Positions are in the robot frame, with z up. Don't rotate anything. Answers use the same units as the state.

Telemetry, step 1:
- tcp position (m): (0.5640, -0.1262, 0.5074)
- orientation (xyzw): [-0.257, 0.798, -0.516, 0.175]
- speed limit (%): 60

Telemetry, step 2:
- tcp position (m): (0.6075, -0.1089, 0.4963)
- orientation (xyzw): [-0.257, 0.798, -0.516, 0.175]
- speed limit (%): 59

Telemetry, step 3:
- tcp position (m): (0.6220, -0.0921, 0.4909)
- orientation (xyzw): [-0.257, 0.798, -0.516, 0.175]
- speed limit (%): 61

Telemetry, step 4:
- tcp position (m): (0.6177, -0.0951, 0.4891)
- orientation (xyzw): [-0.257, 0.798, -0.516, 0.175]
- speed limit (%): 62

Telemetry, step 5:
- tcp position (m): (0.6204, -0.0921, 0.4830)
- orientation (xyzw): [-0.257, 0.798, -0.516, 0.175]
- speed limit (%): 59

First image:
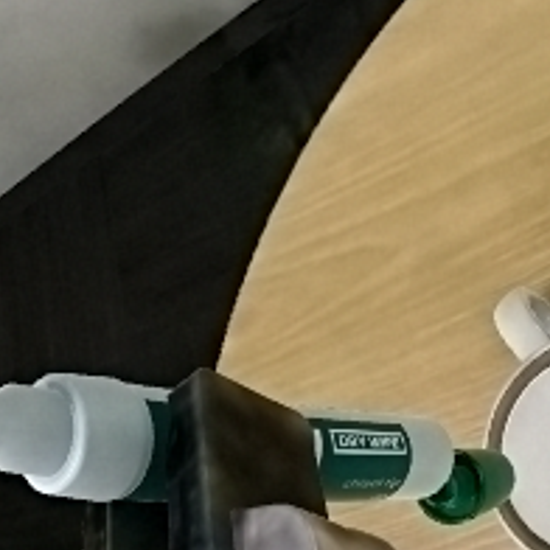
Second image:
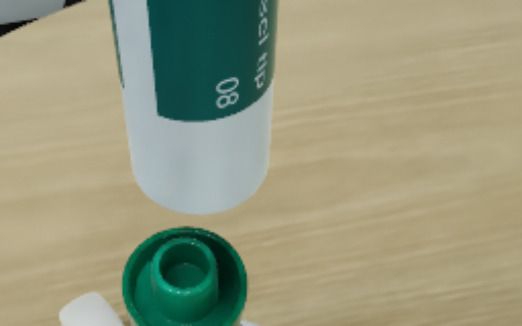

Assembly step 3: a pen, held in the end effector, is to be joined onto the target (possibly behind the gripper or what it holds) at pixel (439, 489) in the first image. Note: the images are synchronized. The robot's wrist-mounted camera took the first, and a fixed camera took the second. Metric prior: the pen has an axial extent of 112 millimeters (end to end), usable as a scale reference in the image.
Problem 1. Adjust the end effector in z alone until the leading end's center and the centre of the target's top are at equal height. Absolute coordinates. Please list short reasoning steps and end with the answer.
Now at (0.6204, -0.0921, 0.4830)
Move by (0.0000, 0.0000, -0.0139)
x: 0.6204 + 0.0000 = 0.6204
y: -0.0921 + 0.0000 = -0.0921
z: 0.4830 - 0.0139 = 0.4691
So: (0.6204, -0.0921, 0.4691)
